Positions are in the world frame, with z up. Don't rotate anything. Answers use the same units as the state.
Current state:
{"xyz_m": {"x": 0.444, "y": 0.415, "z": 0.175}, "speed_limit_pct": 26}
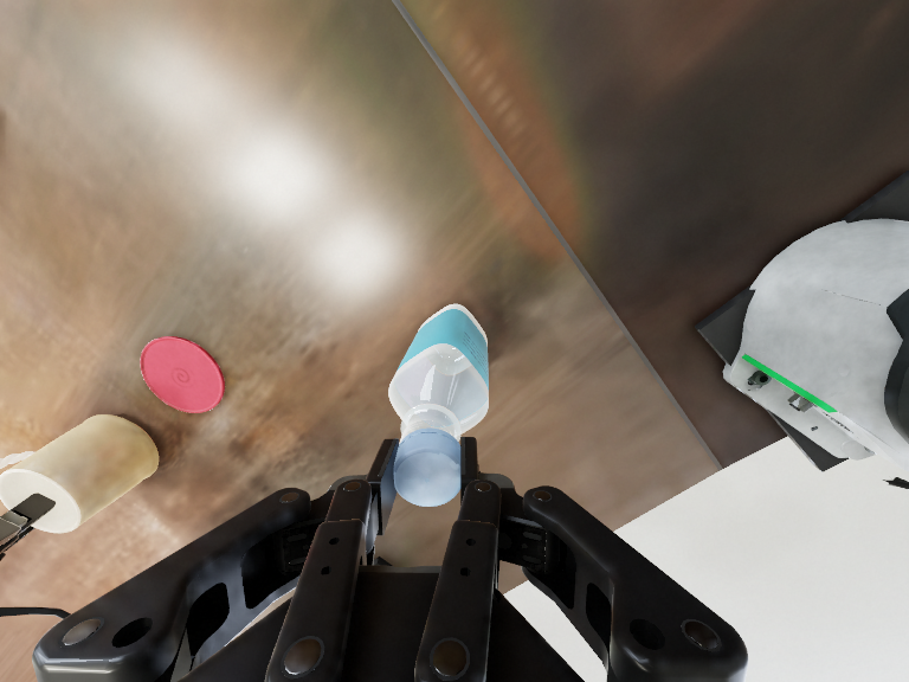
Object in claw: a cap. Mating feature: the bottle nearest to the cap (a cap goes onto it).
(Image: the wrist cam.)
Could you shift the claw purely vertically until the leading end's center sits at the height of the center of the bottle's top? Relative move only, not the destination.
{"x": 0.000, "y": 0.000, "z": -0.007}
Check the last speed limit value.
26%
